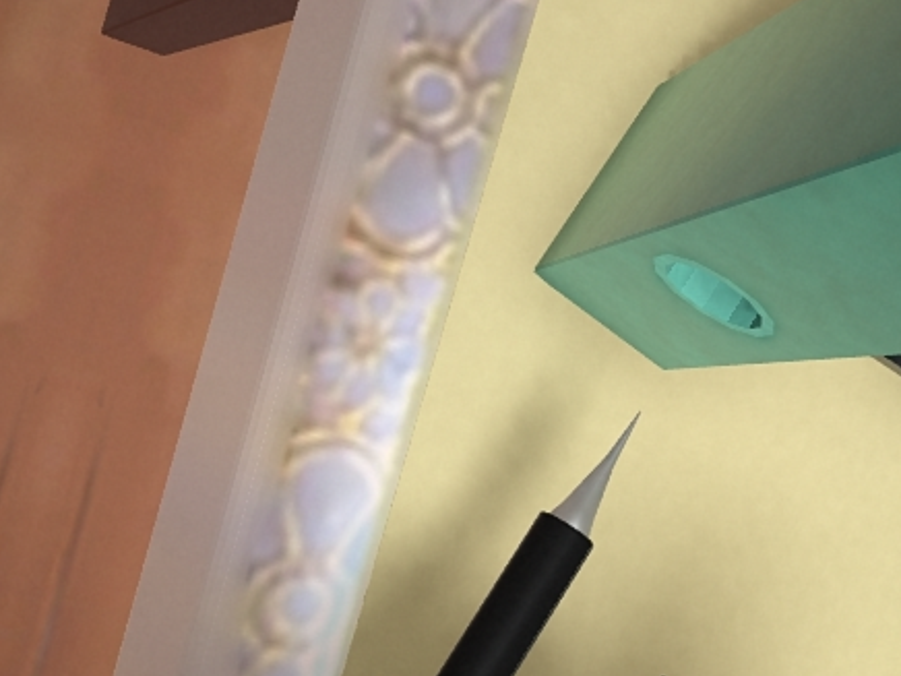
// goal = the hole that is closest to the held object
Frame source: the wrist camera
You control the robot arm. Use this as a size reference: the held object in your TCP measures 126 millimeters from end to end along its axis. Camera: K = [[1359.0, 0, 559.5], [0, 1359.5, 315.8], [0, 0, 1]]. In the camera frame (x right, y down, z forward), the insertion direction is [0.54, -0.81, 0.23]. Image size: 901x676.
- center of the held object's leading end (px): (641, 410)
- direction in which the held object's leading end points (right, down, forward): [0.53, -0.81, 0.23]
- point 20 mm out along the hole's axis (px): (614, 452)
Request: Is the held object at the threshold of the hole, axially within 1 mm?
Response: no
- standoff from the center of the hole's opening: 15.5 mm
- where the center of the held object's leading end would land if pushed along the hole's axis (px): (718, 289)
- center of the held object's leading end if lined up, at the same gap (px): (637, 415)
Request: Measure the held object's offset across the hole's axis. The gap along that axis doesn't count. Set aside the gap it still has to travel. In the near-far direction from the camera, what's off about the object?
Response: It's too near the camera.
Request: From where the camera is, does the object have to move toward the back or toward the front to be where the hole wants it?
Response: back
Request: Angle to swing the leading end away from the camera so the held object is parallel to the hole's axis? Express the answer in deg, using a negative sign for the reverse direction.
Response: 0
